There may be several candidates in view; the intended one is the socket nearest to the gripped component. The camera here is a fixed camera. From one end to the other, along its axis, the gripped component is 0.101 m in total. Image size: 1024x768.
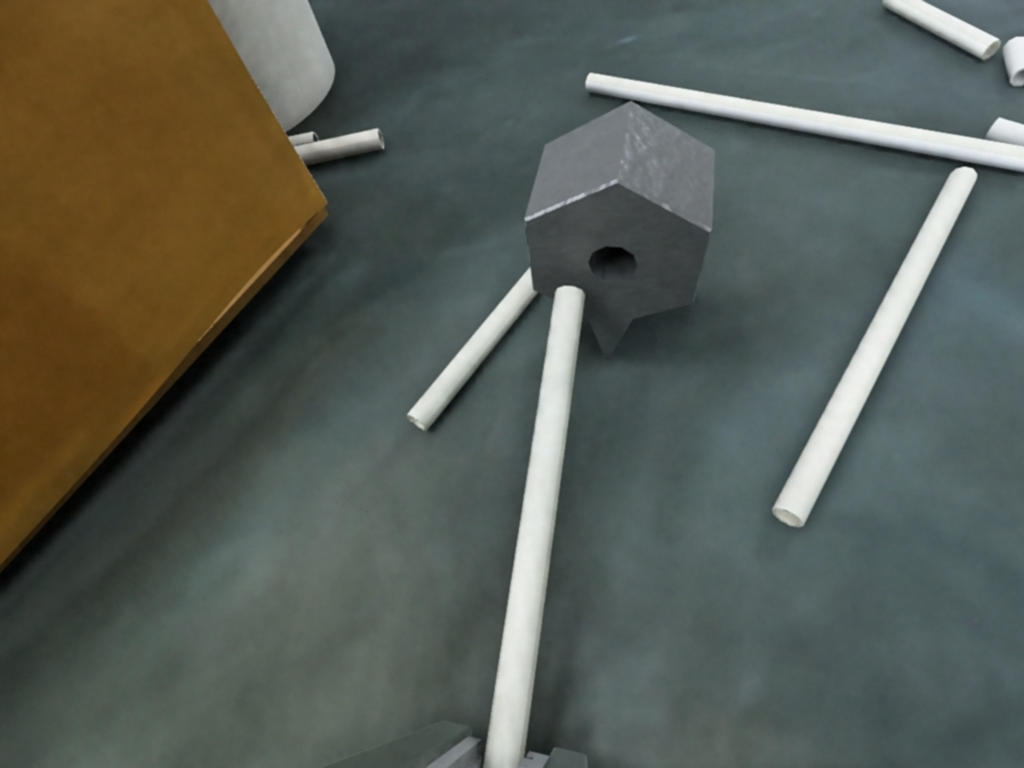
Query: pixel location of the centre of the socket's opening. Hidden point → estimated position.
(612, 264)
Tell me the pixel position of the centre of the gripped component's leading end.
(570, 293)
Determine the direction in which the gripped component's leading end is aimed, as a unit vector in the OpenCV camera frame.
[0.16, -0.93, 0.33]
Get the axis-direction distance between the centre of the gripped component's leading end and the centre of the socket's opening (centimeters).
0.4
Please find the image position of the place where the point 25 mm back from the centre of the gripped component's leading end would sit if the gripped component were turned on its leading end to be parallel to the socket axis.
(545, 413)
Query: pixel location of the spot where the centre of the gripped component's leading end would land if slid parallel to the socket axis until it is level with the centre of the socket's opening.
(573, 276)
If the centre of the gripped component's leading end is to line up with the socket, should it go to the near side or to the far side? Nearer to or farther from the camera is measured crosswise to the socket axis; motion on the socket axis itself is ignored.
near side
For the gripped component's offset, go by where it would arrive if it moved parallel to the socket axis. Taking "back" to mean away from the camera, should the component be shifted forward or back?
forward
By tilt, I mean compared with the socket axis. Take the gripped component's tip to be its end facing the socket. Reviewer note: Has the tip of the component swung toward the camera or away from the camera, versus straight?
The tip has swung 12° toward the camera.
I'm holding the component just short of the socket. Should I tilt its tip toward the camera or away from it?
Away from the camera.
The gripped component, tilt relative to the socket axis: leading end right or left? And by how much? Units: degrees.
2° left
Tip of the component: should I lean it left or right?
Right.
